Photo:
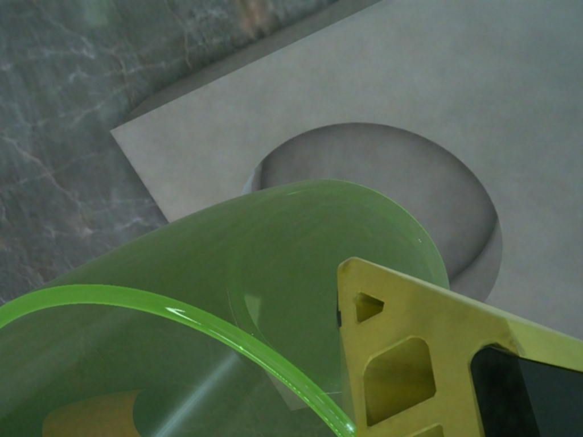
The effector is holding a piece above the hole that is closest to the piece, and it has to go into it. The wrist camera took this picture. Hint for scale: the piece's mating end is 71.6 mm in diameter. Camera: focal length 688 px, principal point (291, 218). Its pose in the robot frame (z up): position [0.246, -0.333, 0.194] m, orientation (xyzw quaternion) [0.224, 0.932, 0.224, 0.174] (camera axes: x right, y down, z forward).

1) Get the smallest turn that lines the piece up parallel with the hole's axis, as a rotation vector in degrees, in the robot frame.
[-12, -3, 0]

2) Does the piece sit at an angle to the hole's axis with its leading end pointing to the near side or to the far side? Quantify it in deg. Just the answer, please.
far side, 7.8°

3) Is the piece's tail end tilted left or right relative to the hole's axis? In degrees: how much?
left, 10.0°

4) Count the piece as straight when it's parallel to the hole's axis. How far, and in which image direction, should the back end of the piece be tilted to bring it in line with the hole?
10.0° to the right

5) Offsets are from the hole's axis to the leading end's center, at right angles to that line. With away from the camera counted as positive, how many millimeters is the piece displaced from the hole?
6.2 mm

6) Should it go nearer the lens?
Yes

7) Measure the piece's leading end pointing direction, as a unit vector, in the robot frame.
[-0.04, 0.21, -0.98]

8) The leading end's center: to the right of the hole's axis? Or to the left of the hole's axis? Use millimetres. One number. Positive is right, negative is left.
-4.4

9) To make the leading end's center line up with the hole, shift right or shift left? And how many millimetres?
right, 4.4 mm
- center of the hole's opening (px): (363, 247)
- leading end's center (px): (334, 288)
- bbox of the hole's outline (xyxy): [235, 123, 501, 350]
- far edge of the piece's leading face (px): (308, 377)
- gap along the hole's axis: 13.4 mm
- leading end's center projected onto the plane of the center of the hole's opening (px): (343, 260)
